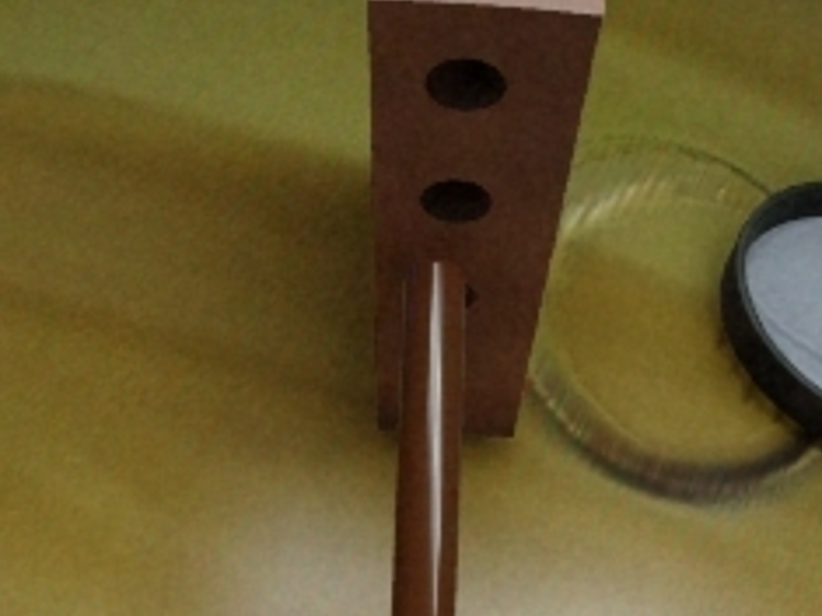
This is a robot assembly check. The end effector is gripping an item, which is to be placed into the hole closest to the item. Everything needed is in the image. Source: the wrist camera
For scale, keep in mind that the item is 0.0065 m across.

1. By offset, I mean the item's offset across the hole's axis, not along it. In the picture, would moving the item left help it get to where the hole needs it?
No

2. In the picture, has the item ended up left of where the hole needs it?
Yes

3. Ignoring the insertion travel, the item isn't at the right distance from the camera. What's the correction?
Bring it closer to the camera.

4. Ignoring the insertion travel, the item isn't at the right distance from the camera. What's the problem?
It's too far from the camera.

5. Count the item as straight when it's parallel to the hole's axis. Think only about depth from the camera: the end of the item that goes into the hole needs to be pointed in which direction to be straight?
Away from the camera
